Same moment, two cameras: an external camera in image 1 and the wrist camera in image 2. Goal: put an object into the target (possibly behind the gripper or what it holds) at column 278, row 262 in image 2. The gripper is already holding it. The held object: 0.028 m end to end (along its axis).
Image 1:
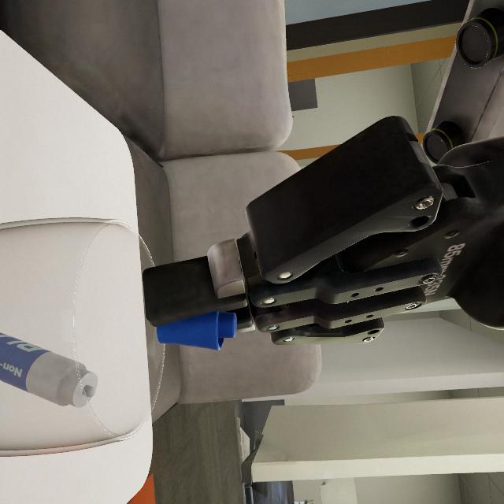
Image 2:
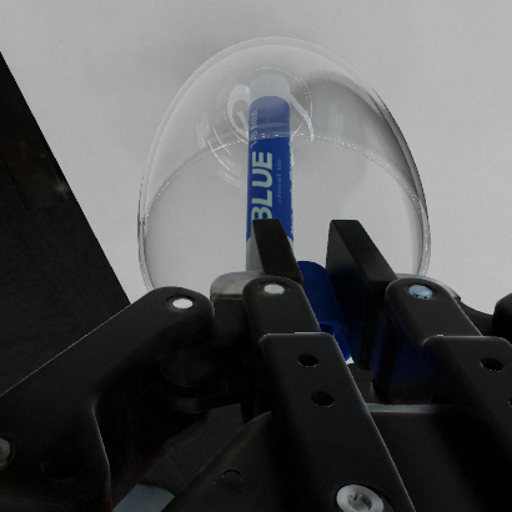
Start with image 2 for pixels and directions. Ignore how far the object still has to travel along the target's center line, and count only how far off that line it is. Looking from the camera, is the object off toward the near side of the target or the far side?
Near side
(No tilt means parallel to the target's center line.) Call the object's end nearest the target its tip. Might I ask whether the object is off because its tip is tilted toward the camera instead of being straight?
Yes
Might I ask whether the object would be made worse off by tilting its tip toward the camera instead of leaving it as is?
Yes
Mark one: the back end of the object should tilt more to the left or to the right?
left
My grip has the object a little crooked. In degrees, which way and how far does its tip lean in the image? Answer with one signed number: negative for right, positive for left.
4°
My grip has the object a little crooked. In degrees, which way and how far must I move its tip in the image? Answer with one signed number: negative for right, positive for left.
-4°
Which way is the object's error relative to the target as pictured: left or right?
Right
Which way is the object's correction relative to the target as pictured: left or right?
Left
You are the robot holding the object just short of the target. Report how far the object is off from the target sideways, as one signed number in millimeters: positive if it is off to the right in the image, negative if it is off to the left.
+5.1 mm
